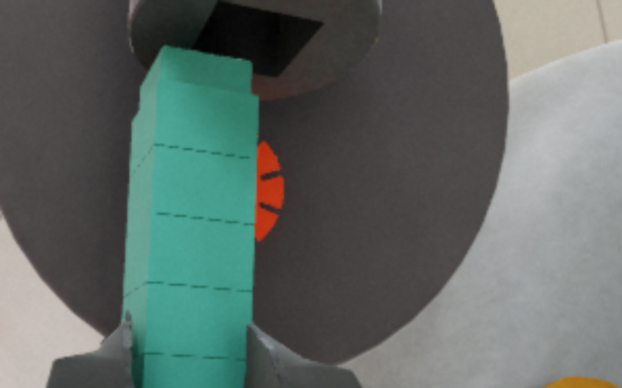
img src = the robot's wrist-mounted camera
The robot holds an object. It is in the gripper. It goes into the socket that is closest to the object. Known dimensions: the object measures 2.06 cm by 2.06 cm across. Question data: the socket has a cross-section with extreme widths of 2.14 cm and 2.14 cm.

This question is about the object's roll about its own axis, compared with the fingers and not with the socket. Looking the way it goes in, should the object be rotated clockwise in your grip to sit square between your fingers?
No
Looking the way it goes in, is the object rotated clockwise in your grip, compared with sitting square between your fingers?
Yes
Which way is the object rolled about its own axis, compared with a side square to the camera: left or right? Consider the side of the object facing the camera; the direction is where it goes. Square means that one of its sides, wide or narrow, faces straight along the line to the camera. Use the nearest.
Right
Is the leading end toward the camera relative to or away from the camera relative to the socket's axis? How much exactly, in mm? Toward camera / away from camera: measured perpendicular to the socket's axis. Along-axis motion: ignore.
Away, 4 mm
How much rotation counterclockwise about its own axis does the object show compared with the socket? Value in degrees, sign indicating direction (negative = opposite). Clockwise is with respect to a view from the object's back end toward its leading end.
-2
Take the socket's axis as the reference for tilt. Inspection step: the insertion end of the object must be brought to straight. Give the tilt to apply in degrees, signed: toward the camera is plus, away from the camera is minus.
-2°
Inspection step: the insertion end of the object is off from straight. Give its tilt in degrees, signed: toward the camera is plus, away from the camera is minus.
2°
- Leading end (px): (193, 74)
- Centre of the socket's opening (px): (250, 42)
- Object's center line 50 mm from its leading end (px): (183, 312)
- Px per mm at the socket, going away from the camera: 2.9
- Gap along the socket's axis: 5 mm
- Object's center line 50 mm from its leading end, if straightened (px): (181, 311)
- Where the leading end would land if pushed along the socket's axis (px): (194, 52)
